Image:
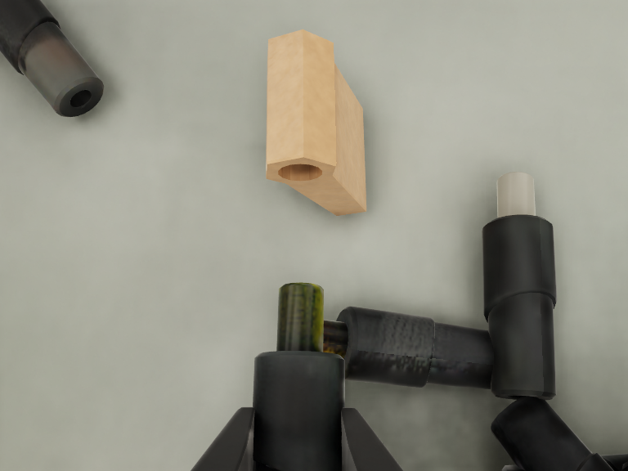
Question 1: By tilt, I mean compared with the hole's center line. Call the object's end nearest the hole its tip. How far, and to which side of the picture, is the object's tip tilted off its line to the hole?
2° to the right

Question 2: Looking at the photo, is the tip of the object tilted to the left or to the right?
To the right.

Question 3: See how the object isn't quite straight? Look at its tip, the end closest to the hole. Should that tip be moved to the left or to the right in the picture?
Left

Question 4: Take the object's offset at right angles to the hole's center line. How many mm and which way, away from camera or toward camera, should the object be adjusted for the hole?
3 mm away from the camera.

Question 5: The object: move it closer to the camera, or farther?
Farther

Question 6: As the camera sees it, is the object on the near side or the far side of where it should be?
the near side

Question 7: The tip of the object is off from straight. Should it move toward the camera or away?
toward

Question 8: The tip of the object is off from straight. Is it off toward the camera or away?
away

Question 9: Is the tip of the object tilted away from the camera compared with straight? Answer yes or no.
yes
